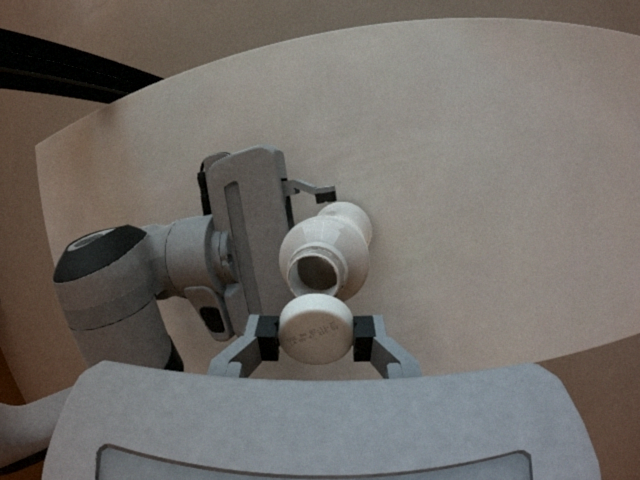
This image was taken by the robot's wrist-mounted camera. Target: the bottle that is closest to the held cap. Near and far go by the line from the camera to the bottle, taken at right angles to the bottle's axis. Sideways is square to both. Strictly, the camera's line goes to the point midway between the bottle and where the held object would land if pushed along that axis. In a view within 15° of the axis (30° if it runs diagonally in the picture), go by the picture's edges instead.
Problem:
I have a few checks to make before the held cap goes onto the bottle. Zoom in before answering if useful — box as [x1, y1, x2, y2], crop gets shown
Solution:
[230, 220, 410, 400]
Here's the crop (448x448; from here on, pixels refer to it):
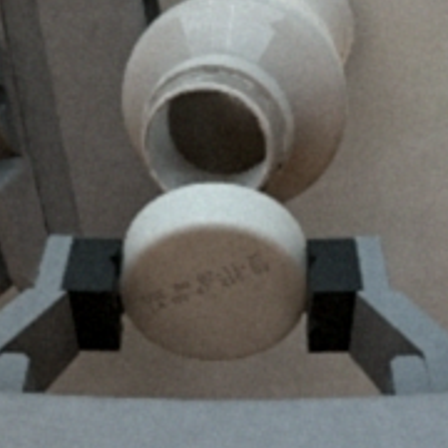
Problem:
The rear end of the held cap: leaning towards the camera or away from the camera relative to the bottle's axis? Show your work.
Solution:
Leading end at (215, 258)
10 mm back along its center line: (214, 288)
If it were straight, that would be at (206, 280)
The difference has a component of 5.2 px away from the camera
At about 4.29 px/mm, that's 5.2 / 4.29 = 1.2 mm
Its rear end leans asin(1.2 / 10) = 7° that way, so its leading end points towards the camera
So: Away
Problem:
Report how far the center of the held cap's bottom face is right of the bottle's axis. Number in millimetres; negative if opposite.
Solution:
12.9
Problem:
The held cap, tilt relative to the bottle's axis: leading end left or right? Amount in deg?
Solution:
Left, 13°
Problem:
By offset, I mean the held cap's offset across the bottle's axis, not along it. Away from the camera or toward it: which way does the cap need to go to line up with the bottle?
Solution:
toward
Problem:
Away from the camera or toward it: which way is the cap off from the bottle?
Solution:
away
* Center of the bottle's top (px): (206, 149)
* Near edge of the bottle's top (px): (234, 91)
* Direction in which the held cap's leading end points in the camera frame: [0.01, -0.40, 0.92]
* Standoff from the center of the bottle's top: 33.0 mm
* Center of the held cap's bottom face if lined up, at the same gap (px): (175, 199)
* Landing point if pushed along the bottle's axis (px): (239, 200)
